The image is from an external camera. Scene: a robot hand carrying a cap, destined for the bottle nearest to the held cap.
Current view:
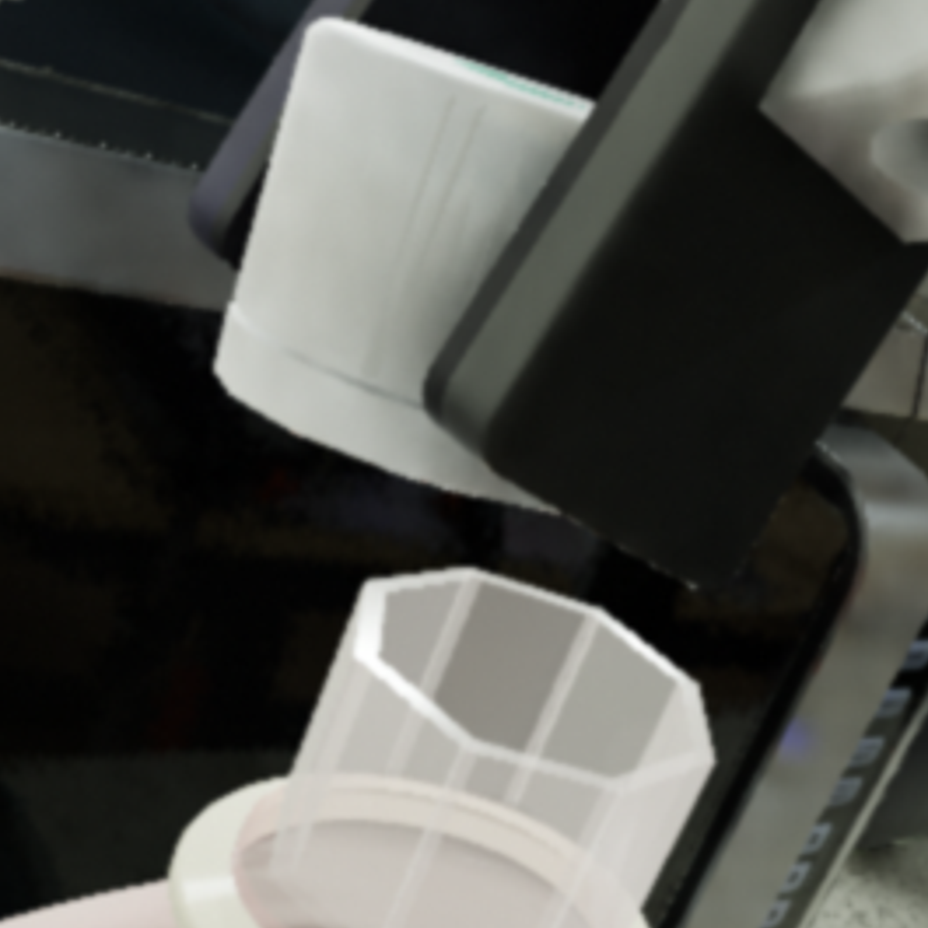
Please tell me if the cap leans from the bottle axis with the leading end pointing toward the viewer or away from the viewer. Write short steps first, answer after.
If it were straight, the cap would be seen about 69° from end-on
It's seen about 75° from end-on
Its tail end leans 75 - 69 = 6° away from the viewer, so its leading end points toward the viewer
So: Toward
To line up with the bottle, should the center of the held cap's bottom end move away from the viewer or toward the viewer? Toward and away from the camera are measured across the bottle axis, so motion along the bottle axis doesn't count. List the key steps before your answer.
Leading end at (467, 441), bottle at (540, 671)
Gap along the axis ≈ 9.6 mm
Pushed straight on, it lands at (418, 562)
Its miss has a component of 55.5 px away from the viewer
Scale that way ≈ 6.67 px/mm
Offset = 55.5 / 6.67 = 8.3 mm
So: Toward
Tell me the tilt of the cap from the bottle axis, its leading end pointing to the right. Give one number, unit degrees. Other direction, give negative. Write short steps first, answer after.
Leading end at (467, 441)
20 mm back along its center line: (550, 143)
If it were straight, that would be at (580, 160)
The difference has a component of 36.1 px to the left
At about 16.67 px/mm, that's 36.1 / 16.67 = 2.2 mm
Its tail end leans asin(2.2 / 20) = 6° that way, so its leading end points to the right
So: 6
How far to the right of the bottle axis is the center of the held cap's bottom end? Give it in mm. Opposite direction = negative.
-10.1
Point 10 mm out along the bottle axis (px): (599, 541)
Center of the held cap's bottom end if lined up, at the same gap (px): (596, 547)
